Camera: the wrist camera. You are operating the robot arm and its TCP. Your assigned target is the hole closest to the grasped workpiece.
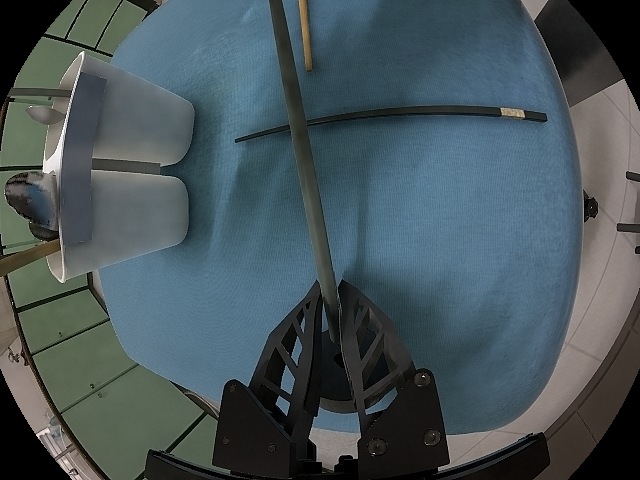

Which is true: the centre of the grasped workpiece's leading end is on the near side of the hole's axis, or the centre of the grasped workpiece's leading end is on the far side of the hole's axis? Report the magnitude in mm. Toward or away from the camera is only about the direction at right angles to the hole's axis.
3.8 mm to the far side
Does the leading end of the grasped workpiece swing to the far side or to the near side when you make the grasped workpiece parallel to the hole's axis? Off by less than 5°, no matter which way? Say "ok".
ok
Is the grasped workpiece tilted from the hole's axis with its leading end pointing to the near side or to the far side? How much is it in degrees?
3° to the near side
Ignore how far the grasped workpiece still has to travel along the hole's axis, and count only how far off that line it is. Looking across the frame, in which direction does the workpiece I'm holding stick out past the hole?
To the left.
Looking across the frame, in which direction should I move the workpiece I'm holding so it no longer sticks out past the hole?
To the right.
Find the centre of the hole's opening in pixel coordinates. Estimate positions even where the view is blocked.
[345, 358]
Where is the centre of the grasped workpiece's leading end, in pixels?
[338, 340]
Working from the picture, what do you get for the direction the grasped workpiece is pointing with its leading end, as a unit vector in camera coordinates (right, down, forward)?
[0.17, 0.92, 0.35]
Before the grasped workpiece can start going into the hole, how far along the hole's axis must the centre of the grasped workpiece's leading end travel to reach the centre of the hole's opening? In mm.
13.6 mm
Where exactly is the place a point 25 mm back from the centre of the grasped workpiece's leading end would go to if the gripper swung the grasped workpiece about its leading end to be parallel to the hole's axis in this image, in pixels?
[332, 307]
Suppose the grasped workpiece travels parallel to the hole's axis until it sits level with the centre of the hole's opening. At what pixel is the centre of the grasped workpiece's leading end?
[340, 354]
